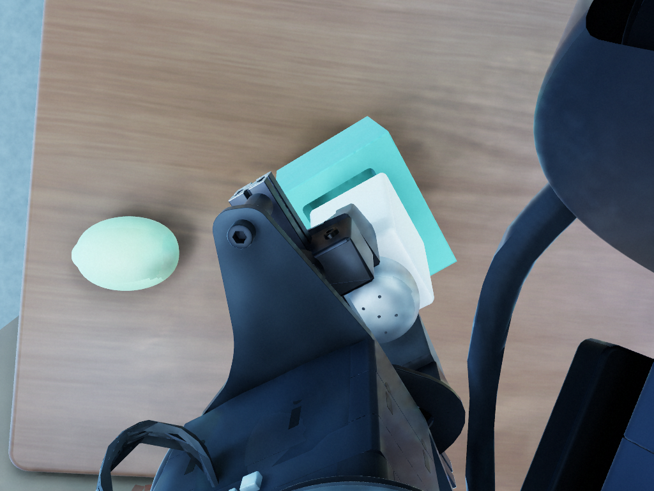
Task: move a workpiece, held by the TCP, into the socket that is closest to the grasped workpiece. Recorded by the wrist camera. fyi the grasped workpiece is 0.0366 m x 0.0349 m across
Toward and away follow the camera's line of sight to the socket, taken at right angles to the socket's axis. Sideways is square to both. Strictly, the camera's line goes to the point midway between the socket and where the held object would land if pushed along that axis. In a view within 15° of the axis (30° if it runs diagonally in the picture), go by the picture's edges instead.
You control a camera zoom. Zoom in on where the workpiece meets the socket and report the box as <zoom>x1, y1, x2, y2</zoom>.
<zoom>230, 90, 480, 340</zoom>
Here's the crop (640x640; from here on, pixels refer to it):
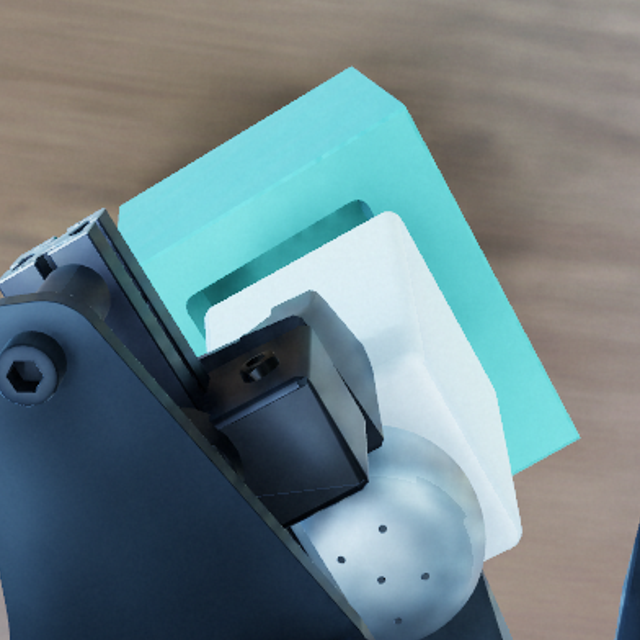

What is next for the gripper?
Swing the workpiece's tail end 6 degrees to the right, pivoting on its leading end. Shift the workpiece 0.3 cm to the left and 0.2 cm further from the camera. Then push it straight in.

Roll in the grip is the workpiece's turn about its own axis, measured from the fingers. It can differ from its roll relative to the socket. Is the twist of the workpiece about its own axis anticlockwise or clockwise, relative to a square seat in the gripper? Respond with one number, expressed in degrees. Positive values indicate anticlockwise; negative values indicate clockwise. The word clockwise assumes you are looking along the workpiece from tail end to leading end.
0

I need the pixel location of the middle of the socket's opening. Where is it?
(324, 338)

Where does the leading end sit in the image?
(350, 354)

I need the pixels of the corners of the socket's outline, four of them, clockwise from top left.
(180, 302), (362, 194), (462, 373), (288, 472)

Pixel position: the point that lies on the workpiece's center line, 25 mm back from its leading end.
(358, 412)

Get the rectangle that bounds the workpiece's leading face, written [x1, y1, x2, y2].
[200, 204, 499, 492]

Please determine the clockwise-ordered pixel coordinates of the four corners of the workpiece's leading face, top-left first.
(200, 311), (393, 204), (499, 397), (311, 492)

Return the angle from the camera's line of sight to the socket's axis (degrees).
19

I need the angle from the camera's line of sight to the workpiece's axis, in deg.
20

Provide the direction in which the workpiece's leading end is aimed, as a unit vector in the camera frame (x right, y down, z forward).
[0.03, -0.36, 0.93]

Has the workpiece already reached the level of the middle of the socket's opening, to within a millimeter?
No

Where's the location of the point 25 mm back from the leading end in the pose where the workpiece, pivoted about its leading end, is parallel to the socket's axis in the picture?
(377, 410)

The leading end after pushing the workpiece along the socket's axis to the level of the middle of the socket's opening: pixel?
(335, 322)

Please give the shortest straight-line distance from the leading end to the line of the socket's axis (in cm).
0.4
